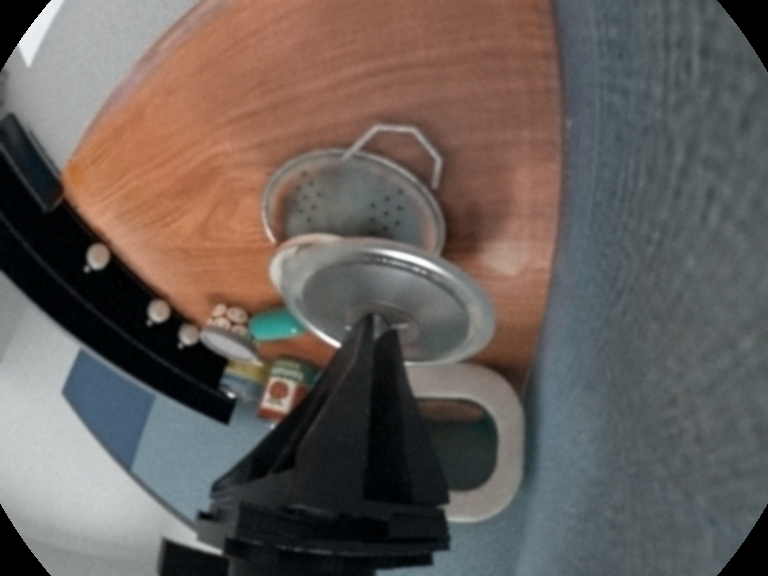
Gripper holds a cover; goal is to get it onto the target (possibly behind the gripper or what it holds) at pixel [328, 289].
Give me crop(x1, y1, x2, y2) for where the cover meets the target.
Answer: crop(120, 120, 490, 490)
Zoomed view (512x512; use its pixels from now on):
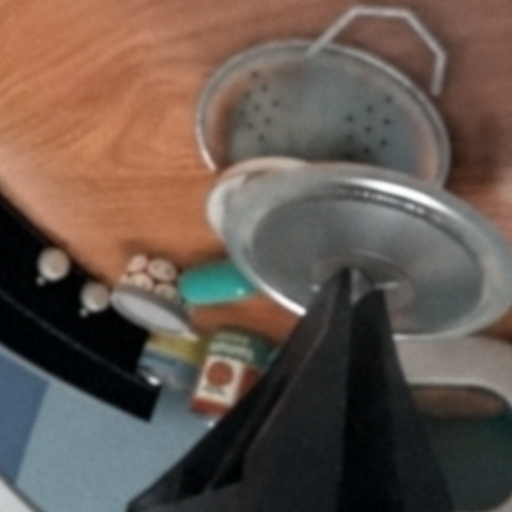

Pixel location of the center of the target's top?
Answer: (287, 234)

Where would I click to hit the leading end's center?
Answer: (365, 274)

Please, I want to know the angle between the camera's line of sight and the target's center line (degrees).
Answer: 57

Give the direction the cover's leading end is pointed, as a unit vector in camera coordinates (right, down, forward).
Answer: [0.21, -0.79, 0.58]

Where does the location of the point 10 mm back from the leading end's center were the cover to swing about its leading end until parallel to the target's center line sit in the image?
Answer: (359, 299)

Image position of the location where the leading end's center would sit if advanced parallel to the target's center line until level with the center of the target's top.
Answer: (368, 256)

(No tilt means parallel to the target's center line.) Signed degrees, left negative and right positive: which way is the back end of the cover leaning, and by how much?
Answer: -2°

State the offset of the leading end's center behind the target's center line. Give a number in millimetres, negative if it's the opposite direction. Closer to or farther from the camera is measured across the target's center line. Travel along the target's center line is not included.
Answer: 0.0
